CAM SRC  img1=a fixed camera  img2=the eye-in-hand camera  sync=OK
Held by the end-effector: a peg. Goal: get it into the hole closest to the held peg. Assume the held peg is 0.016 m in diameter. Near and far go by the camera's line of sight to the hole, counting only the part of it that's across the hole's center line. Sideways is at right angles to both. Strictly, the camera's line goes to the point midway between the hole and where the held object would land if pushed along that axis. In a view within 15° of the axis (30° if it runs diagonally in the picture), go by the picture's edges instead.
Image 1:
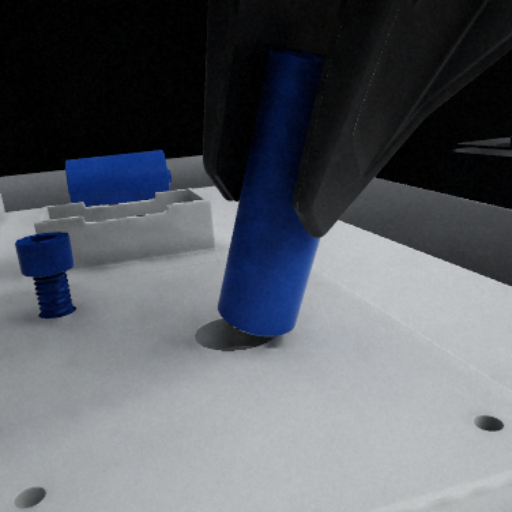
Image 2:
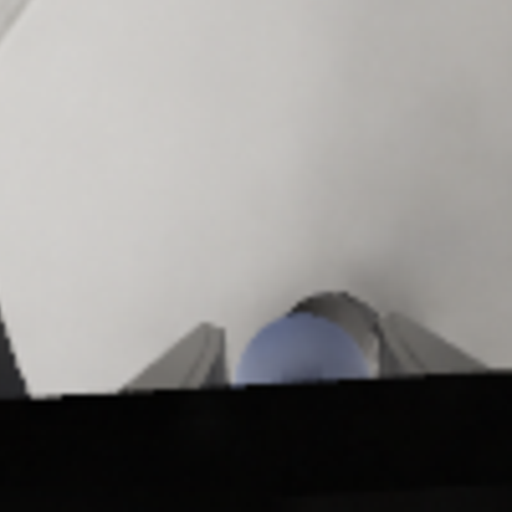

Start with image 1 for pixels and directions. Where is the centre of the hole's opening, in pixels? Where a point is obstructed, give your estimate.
(236, 331)
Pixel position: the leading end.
(256, 314)
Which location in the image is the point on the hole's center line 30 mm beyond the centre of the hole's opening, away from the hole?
(222, 188)
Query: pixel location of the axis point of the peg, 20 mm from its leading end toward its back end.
(279, 223)
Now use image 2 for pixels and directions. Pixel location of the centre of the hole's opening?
(332, 376)
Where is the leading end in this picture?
(302, 392)
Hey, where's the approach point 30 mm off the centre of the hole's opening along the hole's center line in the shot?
(435, 425)
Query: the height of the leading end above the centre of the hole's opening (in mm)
4
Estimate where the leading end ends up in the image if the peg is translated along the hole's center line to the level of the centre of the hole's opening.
(290, 386)
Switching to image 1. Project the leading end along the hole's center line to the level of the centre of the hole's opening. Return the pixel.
(258, 335)
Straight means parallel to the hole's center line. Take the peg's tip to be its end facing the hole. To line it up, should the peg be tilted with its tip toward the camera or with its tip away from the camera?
Tilt it 10° with its tip toward the camera.
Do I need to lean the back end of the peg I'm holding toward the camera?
No.
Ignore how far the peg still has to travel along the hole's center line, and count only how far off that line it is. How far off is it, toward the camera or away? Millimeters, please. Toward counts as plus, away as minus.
+3 mm
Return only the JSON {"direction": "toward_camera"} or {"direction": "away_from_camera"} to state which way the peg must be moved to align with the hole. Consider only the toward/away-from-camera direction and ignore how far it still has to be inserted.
{"direction": "away_from_camera"}
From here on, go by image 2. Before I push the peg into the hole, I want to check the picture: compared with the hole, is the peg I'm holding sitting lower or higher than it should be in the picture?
lower
